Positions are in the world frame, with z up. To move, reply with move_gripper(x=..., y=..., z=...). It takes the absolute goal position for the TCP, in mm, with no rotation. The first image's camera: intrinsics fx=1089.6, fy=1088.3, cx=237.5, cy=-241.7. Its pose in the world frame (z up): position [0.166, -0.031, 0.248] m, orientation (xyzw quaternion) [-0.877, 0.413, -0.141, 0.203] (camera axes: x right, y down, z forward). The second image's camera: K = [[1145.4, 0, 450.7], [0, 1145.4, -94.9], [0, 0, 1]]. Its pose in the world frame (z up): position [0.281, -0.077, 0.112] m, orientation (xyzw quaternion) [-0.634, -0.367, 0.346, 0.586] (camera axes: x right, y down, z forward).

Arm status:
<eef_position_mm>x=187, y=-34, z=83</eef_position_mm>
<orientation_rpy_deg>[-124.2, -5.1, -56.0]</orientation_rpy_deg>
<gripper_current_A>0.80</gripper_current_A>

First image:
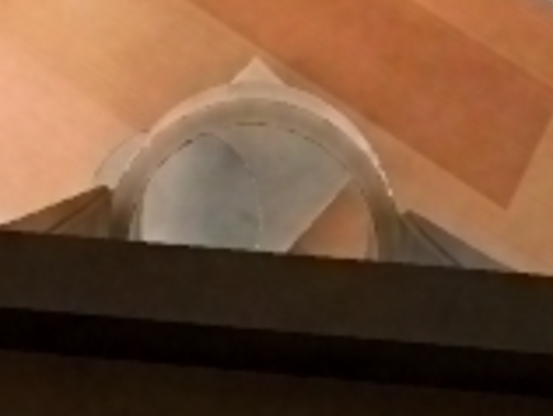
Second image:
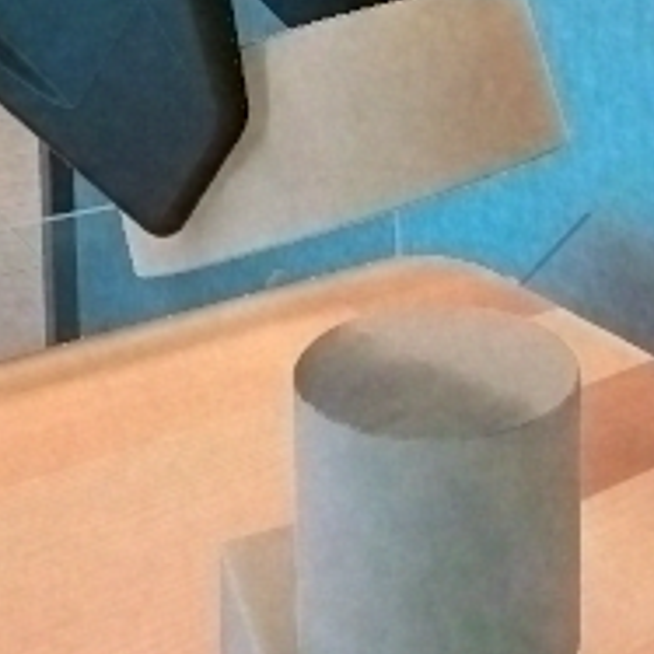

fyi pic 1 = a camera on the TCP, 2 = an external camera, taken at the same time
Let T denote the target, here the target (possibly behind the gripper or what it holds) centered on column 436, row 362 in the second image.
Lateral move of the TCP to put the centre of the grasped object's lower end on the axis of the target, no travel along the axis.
move_gripper(x=182, y=-23, z=83)

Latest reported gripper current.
0.80 A

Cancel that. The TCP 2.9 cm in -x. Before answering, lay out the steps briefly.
Now at x=187, y=-34, z=83
Move by x=-29, y=0, z=0
x: 187 - 29 = 158
y: -34 + 0 = -34
z: 83 + 0 = 83
Answer: move_gripper(x=158, y=-34, z=83)
